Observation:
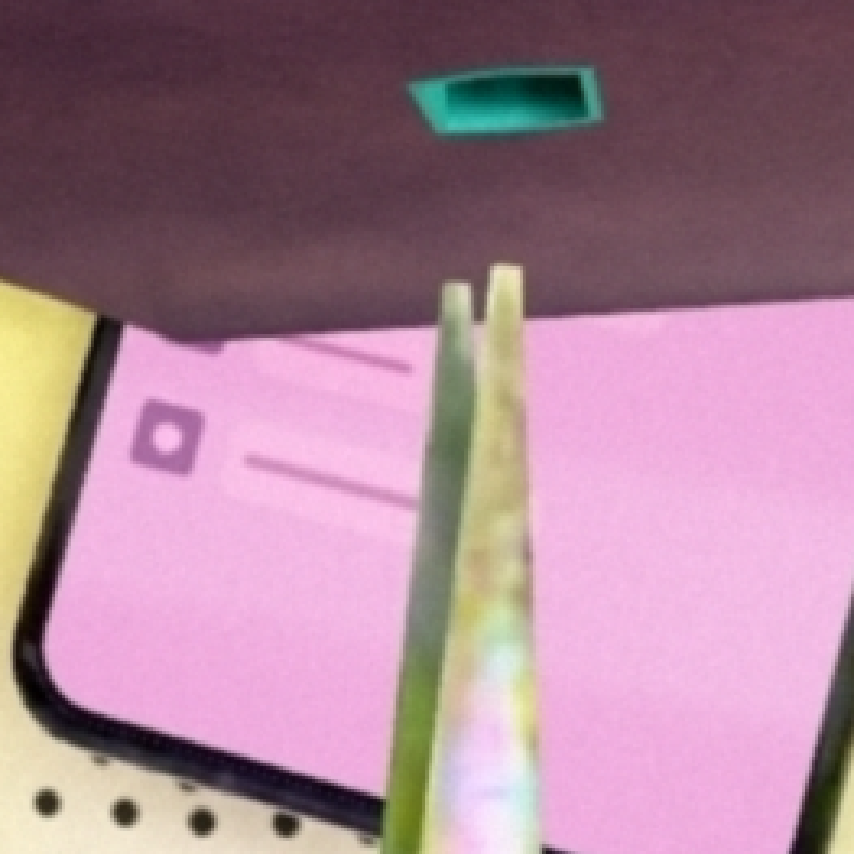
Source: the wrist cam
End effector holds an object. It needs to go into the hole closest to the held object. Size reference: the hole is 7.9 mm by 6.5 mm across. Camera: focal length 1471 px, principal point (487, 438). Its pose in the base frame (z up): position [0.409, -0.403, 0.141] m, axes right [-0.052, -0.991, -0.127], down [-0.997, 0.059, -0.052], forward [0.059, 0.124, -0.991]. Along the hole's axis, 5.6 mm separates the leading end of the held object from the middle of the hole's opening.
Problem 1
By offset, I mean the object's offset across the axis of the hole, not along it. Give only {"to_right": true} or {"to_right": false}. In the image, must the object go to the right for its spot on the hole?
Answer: {"to_right": true}
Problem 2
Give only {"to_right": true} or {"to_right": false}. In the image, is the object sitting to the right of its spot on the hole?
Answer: {"to_right": false}
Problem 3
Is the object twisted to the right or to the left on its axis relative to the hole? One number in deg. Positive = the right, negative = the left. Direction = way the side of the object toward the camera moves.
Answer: 34.6
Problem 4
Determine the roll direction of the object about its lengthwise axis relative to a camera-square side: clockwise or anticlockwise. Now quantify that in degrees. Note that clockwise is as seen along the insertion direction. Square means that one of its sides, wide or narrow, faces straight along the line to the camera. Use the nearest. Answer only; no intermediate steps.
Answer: clockwise, 26.5°
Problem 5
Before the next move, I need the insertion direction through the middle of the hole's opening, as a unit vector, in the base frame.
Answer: [1.00, 0.00, 0.00]
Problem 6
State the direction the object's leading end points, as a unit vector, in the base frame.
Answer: [1.00, -0.09, -0.02]
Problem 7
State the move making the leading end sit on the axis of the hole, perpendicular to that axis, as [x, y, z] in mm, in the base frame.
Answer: [0.0, -2.8, 9.8]
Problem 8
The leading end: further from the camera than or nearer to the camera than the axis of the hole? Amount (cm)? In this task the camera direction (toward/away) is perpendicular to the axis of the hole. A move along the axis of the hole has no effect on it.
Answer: further, 1.00 cm
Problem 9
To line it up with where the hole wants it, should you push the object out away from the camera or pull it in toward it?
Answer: Pull in
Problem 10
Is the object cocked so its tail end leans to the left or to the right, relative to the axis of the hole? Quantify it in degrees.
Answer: left, 5.1°
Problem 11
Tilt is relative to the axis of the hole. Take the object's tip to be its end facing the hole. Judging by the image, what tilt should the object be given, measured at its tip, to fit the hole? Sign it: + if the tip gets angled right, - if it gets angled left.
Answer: -5.1°
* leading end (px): (481, 273)
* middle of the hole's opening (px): (509, 102)
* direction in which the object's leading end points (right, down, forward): [0.04, -1.00, 0.07]
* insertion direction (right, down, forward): [-0.05, -1.00, 0.06]
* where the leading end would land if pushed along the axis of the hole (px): (475, 162)
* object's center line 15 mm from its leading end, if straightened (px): (497, 576)
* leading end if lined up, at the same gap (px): (516, 230)
